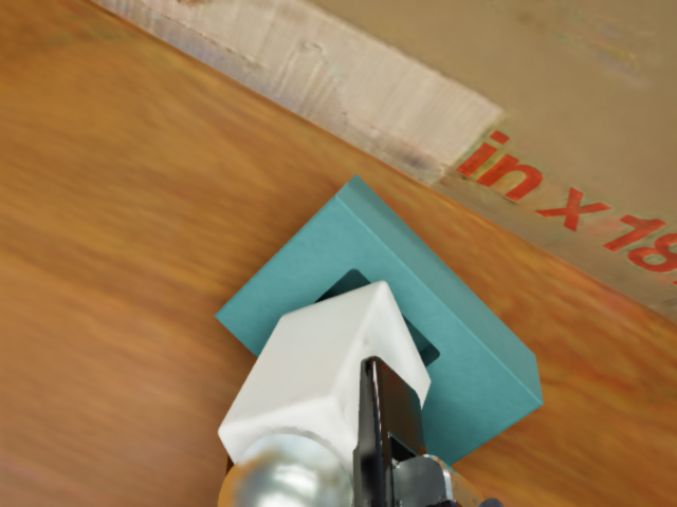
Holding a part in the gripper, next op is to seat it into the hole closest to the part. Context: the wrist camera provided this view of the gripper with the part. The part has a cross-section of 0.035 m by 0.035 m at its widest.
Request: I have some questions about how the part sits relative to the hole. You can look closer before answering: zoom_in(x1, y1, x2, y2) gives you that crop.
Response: zoom_in(170, 117, 560, 507)
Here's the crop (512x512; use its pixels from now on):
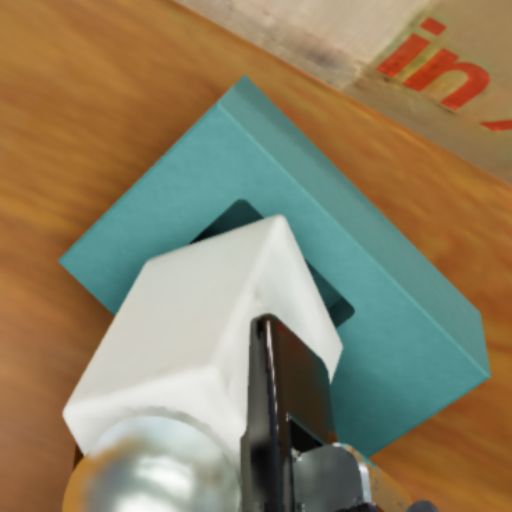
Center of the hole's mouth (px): (243, 301)
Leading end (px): (243, 303)
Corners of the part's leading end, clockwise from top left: (144, 258), (283, 210), (345, 348), (207, 386)
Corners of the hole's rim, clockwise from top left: (135, 292), (241, 195), (358, 311), (244, 398)
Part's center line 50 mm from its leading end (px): (183, 438)
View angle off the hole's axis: 30.2°
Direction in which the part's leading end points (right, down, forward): [0.23, -0.31, 0.92]
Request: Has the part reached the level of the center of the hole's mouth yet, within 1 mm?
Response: Yes
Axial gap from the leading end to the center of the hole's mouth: 0.6 mm
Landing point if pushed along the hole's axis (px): (244, 301)
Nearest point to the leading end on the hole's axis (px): (242, 302)
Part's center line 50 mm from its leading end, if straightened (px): (185, 442)
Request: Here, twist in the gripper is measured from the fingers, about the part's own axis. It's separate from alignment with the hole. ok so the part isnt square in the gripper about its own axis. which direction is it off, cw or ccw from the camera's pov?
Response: cw
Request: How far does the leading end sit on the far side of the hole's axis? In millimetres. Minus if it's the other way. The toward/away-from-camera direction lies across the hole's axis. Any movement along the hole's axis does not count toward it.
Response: -0.1
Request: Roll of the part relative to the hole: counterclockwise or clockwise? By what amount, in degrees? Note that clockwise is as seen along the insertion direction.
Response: Clockwise, 21.3°
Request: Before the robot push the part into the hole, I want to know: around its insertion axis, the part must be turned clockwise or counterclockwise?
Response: Counterclockwise
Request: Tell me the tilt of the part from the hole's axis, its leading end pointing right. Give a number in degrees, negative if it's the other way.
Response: 0.7
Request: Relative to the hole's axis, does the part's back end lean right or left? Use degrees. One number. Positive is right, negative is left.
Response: -0.7
